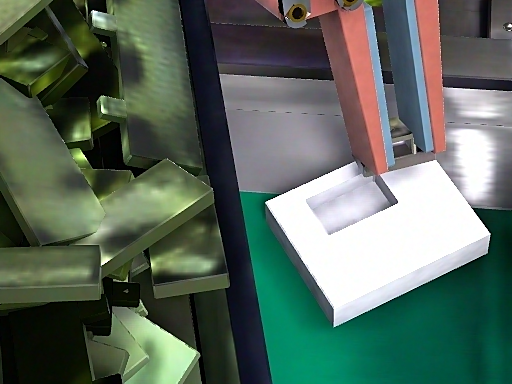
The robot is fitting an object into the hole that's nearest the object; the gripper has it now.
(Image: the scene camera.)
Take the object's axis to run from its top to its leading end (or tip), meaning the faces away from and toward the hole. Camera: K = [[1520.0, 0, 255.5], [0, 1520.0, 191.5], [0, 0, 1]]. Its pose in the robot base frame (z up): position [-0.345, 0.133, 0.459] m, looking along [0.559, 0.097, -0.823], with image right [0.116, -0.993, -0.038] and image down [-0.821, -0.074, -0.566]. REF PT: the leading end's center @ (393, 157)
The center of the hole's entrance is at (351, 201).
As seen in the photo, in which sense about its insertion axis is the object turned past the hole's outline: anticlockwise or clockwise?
clockwise
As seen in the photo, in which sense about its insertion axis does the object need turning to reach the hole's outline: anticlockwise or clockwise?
anticlockwise
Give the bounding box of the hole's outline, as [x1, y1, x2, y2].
[304, 167, 399, 235]
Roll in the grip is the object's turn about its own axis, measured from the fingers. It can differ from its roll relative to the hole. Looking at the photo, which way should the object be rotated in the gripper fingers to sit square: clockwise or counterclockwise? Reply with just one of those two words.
counterclockwise
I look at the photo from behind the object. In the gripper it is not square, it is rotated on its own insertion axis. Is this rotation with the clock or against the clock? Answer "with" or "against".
with
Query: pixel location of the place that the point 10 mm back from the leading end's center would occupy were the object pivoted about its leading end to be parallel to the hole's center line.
(394, 140)
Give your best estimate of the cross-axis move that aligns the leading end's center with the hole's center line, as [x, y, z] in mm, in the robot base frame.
[-15.7, 13.5, 0.0]
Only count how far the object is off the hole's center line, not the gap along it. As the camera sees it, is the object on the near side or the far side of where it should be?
the far side
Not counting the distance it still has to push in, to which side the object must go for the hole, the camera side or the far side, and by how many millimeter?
To the camera side, 15.2 mm.
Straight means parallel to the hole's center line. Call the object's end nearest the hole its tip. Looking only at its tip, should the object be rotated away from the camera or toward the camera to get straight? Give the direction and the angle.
Away from the camera, 18°
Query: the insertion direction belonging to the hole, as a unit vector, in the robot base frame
[0.00, 0.00, -1.00]
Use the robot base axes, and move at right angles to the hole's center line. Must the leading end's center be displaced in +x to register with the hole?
No
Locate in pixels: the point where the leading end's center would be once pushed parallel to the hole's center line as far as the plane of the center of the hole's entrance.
(393, 168)
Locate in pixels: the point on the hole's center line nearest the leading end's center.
(352, 190)
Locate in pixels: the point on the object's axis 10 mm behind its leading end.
(391, 134)
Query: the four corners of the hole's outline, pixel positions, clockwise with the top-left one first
(304, 199), (374, 167), (399, 202), (328, 235)
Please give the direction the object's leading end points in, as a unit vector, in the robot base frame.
[-0.31, -0.12, -0.94]
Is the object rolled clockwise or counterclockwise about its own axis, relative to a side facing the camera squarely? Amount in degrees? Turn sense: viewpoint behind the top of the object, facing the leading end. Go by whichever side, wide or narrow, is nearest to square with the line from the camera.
Counterclockwise, 16°
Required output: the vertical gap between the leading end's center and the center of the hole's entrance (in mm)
6.7 mm
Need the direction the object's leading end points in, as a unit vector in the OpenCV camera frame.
[0.12, 0.79, 0.60]
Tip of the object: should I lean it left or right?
Left.
